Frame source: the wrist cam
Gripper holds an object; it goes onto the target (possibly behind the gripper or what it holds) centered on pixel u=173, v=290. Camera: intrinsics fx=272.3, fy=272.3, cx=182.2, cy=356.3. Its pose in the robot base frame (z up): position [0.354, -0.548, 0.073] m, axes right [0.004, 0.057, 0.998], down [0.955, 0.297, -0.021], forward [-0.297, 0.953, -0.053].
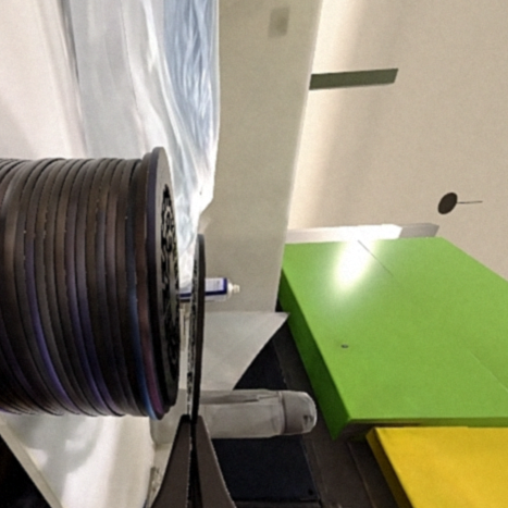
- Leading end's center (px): (190,341)
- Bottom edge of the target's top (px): (176,401)
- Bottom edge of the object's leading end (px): (186,434)
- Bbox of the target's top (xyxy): [155, 146, 180, 405]
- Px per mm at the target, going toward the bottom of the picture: 2.3
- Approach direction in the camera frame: [-1.00, 0.02, 0.05]
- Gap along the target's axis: 7 mm
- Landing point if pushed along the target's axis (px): (177,341)
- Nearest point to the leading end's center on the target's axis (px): (188,289)
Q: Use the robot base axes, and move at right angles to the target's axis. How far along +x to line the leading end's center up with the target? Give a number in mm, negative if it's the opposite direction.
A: -14
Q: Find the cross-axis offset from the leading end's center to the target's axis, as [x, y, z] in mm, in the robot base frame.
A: [-14.3, -25.3, 0.0]
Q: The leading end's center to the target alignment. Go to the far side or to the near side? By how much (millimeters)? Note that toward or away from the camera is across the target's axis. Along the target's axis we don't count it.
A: Can't tell exactly from this view: somewhere between 28 mm to the near side and 12 mm to the near side. A closer look or another angle would help.
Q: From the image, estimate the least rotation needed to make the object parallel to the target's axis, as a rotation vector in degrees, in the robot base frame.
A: [4, -3, 0]
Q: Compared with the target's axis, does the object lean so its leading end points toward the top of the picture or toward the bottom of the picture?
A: Up
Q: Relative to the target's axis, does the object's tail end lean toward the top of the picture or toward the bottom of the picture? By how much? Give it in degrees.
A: Down, 4 degrees
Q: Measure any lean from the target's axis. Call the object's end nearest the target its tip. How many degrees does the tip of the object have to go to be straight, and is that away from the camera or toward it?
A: 3°, away from the camera
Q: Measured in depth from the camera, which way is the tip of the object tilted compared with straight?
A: Toward the camera
